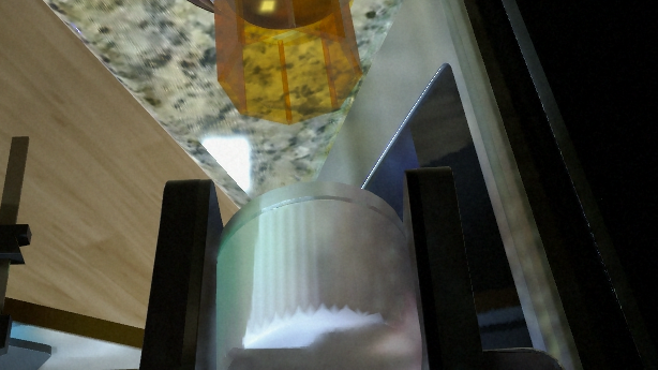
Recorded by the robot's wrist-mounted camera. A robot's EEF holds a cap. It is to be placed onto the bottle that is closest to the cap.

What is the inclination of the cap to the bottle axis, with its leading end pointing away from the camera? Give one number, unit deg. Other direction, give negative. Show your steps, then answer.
Leading end at (312, 251)
20 mm back along its center line: (324, 355)
If it were straight, that would be at (327, 367)
The difference has a component of 10.6 px toward the camera
At about 3.03 px/mm, that's 10.6 / 3.03 = 3.5 mm
Its tail end leans asin(3.5 / 20) = 10° that way, so its leading end points away from the camera
Answer: 10

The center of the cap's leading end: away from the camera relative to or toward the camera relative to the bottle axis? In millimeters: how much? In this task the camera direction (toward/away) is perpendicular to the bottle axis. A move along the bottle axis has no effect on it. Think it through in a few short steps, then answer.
Leading end at (312, 251), bottle at (291, 77)
Gap along the axis ≈ 32.7 mm
Pushed straight on, it lands at (292, 99)
Its miss has a component of 22.0 px away from the camera
Scale that way ≈ 3.77 px/mm
Offset = 22.0 / 3.77 = 5.8 mm
Answer: 5.8 mm away
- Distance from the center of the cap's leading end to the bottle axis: 5.8 mm
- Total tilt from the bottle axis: 10°
